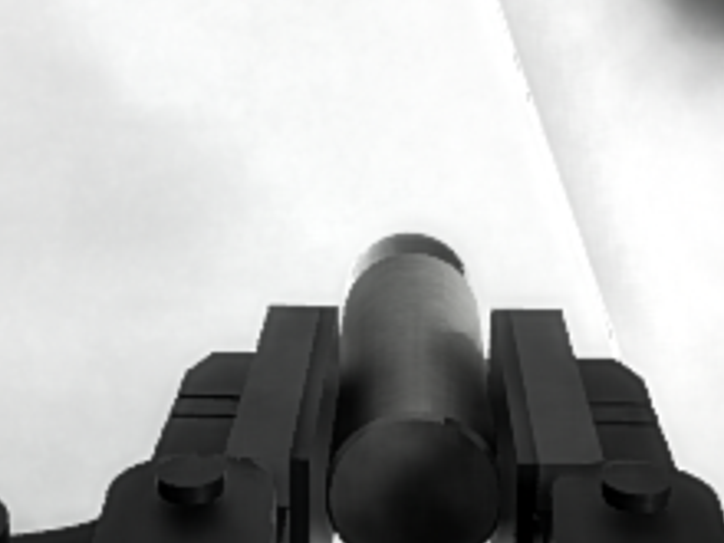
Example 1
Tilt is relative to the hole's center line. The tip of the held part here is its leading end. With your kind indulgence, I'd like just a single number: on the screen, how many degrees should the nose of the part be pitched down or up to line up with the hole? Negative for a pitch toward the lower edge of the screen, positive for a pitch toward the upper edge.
-12.9°

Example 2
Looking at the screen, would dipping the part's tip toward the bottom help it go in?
Yes
